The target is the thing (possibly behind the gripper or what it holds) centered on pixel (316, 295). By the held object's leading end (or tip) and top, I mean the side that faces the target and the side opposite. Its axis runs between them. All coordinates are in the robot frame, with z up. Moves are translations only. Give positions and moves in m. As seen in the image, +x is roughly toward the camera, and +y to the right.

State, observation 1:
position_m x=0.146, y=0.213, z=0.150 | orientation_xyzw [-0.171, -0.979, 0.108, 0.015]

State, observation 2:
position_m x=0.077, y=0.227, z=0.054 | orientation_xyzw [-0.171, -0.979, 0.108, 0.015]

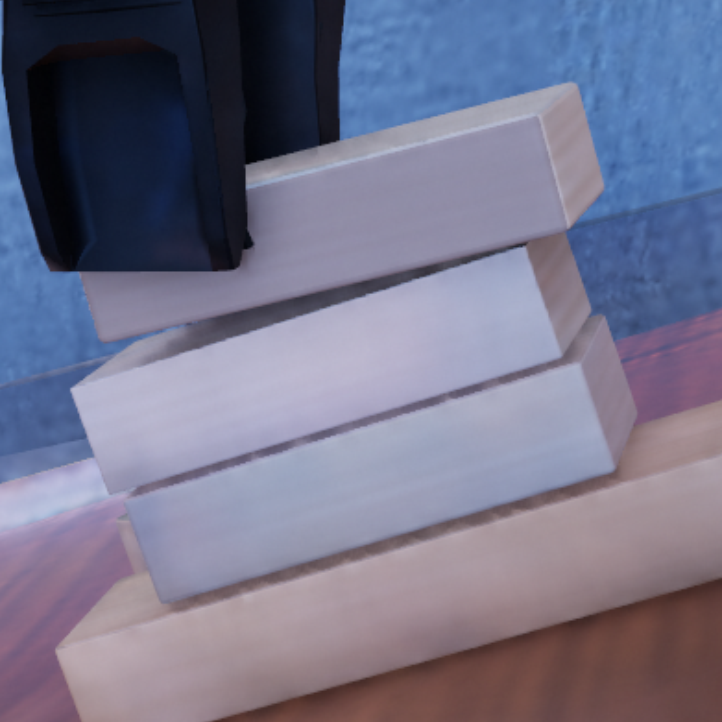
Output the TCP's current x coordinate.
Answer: 0.077 m

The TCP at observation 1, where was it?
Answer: x=0.146, y=0.213, z=0.150

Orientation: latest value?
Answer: [-0.171, -0.979, 0.108, 0.015]
